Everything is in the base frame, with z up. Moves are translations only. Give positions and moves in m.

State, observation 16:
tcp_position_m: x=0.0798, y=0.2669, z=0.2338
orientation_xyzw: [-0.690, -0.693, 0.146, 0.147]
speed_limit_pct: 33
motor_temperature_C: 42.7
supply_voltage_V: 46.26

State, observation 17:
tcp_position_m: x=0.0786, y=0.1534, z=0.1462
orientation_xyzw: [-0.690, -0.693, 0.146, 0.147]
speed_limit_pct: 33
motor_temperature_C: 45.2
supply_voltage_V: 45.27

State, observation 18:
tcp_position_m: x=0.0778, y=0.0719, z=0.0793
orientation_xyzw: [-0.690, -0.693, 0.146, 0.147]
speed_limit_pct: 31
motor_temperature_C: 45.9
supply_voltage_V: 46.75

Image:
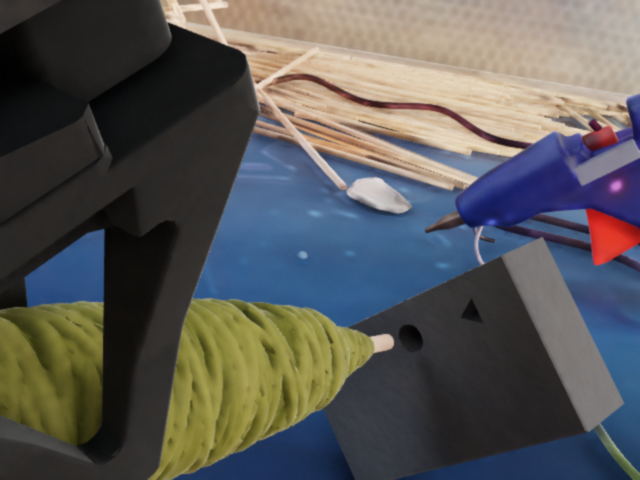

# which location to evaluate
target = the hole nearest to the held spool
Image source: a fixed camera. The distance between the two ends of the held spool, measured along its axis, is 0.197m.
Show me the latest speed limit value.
31%

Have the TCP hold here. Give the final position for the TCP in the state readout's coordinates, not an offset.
x=0.0778, y=0.0719, z=0.0793
